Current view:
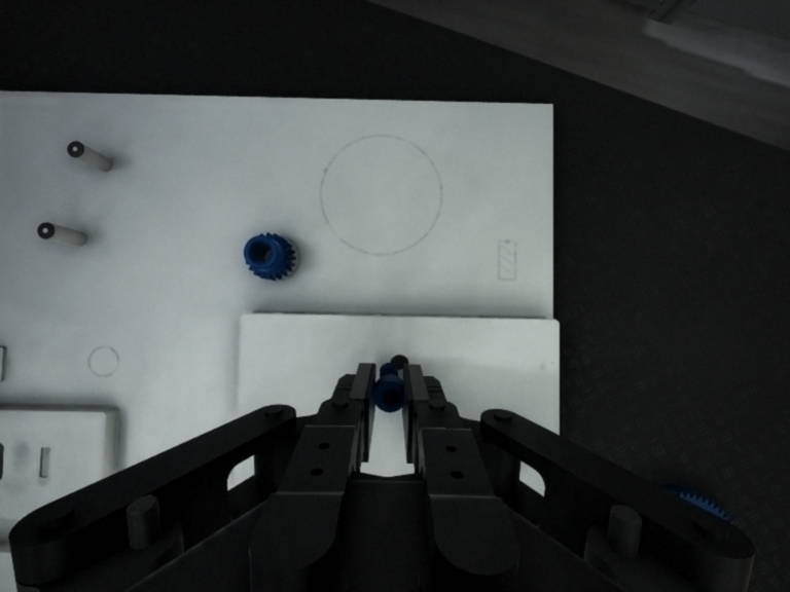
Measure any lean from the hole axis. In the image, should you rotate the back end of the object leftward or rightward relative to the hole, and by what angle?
Leftward, 2°
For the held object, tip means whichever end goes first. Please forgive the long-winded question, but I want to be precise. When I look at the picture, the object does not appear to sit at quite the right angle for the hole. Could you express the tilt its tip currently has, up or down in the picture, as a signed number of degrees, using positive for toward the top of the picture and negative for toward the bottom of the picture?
+11°
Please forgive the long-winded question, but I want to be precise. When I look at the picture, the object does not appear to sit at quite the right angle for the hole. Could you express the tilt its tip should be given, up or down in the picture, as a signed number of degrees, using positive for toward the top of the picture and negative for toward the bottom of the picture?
-11°
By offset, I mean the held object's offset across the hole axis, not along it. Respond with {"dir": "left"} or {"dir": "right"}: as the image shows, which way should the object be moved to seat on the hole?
{"dir": "right"}
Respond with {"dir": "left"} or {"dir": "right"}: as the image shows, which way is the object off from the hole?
{"dir": "left"}
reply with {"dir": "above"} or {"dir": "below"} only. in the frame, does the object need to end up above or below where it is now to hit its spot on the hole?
{"dir": "above"}
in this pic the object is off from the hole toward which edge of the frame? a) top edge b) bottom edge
b
